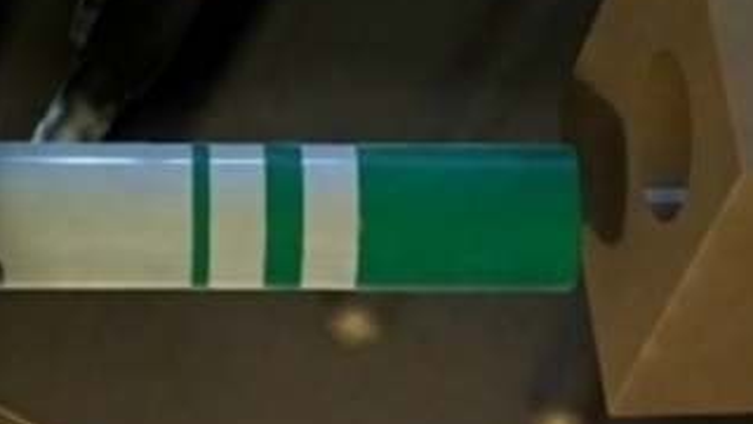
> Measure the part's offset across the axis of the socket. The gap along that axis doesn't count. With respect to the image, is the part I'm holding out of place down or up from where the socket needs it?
down

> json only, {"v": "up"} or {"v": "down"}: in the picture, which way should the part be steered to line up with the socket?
{"v": "up"}

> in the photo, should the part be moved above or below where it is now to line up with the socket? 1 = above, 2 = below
1

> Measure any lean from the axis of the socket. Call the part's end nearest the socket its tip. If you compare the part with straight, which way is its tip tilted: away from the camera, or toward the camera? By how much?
Toward the camera, 8.0 degrees

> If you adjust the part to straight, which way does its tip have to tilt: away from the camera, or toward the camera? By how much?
Away from the camera, 8.0 degrees

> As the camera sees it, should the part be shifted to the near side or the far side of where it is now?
the near side

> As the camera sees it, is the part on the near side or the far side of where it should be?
the far side
